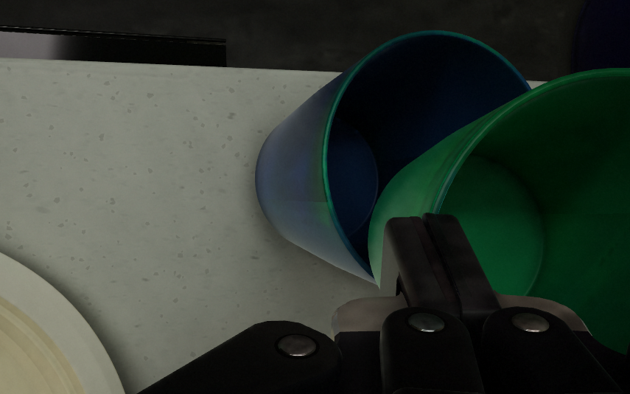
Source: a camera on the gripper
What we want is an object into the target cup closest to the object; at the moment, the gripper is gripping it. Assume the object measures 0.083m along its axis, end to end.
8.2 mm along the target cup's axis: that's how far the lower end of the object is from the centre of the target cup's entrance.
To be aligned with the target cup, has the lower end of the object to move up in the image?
yes

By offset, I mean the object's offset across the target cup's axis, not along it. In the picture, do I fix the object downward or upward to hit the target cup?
Fix it upward in the picture.

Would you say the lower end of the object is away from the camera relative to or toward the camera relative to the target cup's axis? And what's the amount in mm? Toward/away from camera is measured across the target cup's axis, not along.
toward, 3.2 mm

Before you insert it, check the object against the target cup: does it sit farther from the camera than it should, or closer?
Closer

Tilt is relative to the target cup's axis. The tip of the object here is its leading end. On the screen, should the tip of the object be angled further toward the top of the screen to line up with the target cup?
No

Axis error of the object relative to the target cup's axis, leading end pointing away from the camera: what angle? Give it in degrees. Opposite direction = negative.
14

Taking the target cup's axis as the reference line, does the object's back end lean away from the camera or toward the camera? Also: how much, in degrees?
toward, 14°
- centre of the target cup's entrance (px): (446, 165)
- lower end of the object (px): (457, 241)
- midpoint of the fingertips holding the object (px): (419, 264)
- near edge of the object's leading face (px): (366, 244)
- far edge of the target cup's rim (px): (552, 163)
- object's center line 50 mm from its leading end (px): (541, 261)
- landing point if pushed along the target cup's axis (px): (440, 241)
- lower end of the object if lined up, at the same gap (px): (463, 164)
